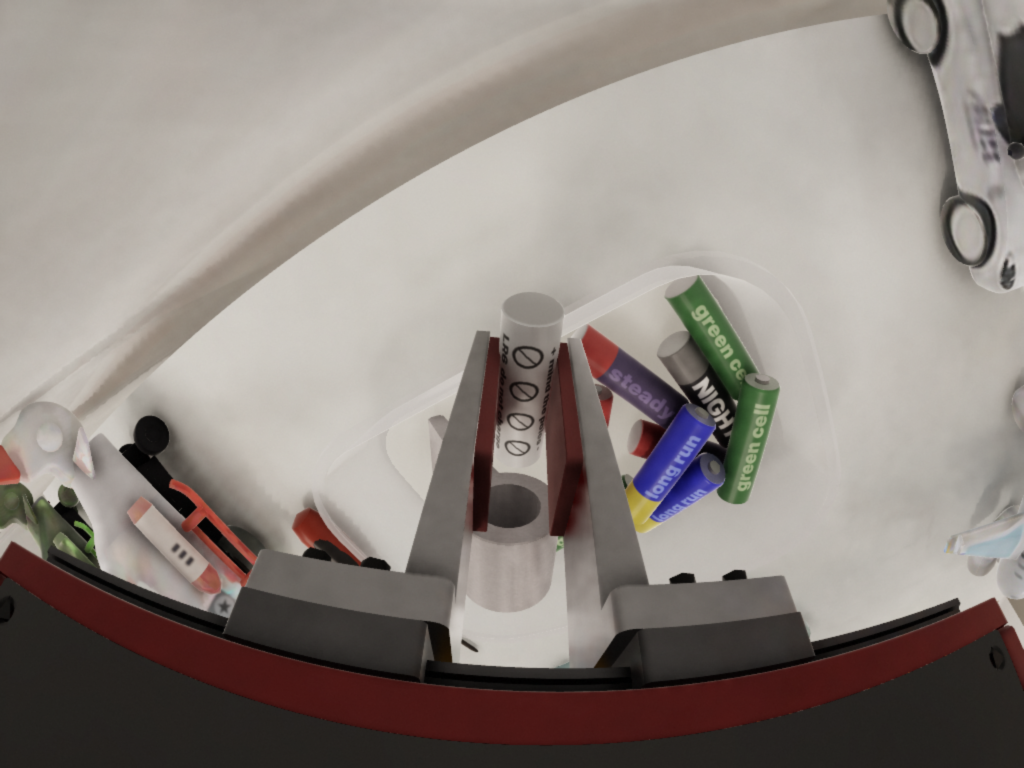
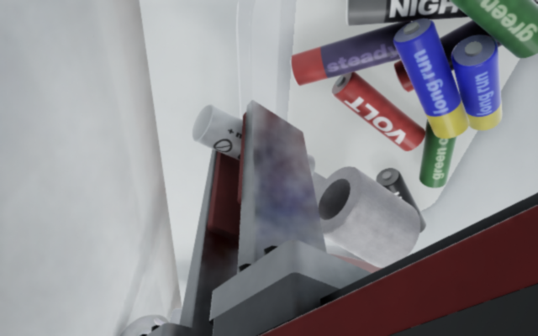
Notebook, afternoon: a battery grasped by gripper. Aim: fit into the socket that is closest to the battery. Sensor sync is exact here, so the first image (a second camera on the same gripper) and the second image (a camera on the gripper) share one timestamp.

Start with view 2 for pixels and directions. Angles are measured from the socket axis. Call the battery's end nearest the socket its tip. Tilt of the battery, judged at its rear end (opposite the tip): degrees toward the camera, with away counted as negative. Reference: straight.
13°

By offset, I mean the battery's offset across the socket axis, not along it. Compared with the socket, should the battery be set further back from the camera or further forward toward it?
Further forward

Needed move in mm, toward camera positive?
3 mm

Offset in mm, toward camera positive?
-3 mm

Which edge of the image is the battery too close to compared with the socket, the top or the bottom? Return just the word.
top

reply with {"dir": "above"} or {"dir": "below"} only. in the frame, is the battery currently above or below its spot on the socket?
{"dir": "above"}

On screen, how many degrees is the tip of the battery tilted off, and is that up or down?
6°, up

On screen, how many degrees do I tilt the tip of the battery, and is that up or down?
6°, down
